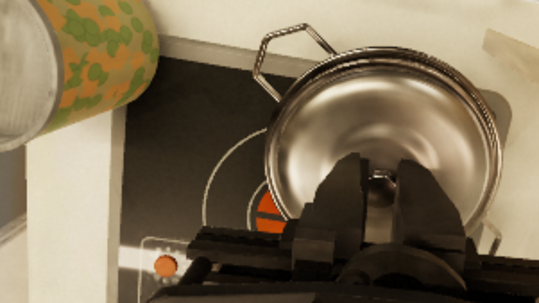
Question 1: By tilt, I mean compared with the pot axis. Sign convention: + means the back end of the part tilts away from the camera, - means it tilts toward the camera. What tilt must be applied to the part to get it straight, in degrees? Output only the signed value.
-3
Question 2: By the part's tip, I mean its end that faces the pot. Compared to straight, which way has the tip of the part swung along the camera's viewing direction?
Toward the camera
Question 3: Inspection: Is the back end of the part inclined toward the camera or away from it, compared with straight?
The back end is inclined 3° away from the camera.
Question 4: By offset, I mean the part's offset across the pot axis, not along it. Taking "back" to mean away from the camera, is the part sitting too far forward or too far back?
too far forward
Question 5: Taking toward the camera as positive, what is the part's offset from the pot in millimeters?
1.6 mm
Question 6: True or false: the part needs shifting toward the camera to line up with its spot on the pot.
False
